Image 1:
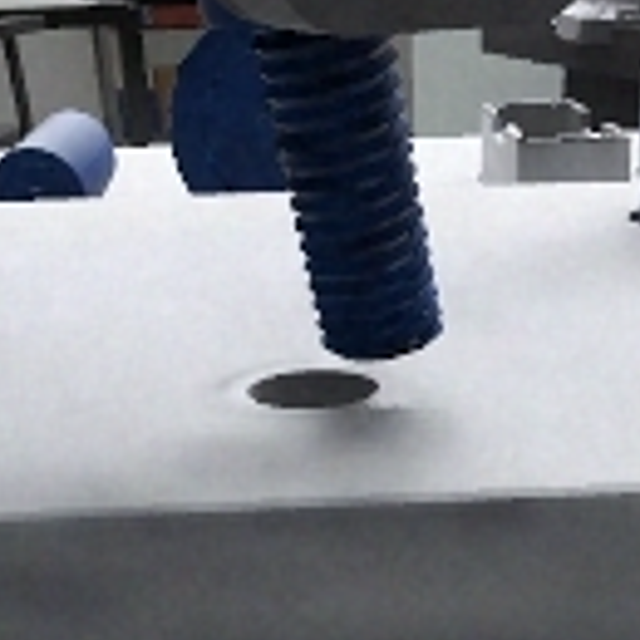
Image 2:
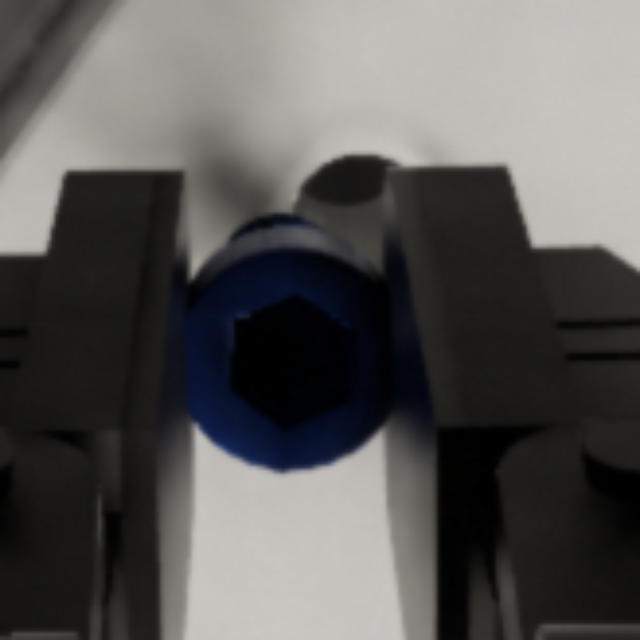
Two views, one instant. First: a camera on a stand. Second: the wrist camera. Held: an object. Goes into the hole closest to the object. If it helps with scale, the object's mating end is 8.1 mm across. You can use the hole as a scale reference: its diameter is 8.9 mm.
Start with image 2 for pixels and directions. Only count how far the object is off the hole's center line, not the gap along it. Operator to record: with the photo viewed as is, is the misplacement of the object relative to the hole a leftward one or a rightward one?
Leftward
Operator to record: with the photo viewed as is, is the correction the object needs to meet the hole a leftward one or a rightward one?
Rightward
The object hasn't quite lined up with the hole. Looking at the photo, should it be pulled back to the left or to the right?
It should be pulled back to the right.
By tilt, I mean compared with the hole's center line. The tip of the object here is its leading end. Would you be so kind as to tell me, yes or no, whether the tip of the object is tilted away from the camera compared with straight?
Yes
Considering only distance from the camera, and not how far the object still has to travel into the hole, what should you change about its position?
Move it closer to the camera
